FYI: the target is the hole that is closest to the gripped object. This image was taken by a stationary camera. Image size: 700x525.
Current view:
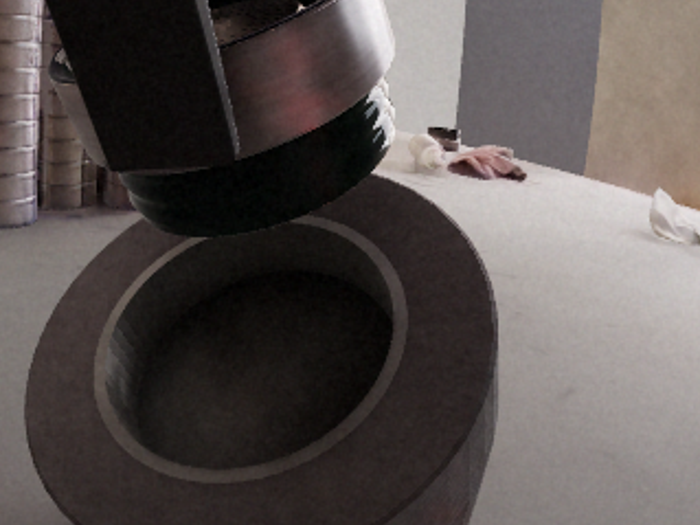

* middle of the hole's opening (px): (242, 331)
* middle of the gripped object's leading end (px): (262, 155)
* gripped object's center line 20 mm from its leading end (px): (232, 74)
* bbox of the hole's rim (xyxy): [105, 222, 392, 468]
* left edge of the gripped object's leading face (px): (138, 206)
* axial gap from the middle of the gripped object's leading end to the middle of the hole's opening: 15.1 mm
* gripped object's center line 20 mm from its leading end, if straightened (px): (233, 82)
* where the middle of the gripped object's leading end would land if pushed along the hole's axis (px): (280, 204)
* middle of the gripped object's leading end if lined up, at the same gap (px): (218, 284)
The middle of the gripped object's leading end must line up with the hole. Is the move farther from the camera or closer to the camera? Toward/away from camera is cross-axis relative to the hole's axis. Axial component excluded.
closer
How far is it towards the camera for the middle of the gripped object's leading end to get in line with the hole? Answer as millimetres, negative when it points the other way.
31.5
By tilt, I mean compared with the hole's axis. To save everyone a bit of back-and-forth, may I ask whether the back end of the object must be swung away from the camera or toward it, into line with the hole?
Toward
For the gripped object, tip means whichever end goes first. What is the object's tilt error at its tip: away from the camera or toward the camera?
The tip is off by 10° toward the camera.
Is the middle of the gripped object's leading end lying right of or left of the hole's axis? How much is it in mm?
18.4 mm right
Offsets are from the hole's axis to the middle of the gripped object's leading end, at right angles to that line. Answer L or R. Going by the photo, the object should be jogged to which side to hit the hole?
L
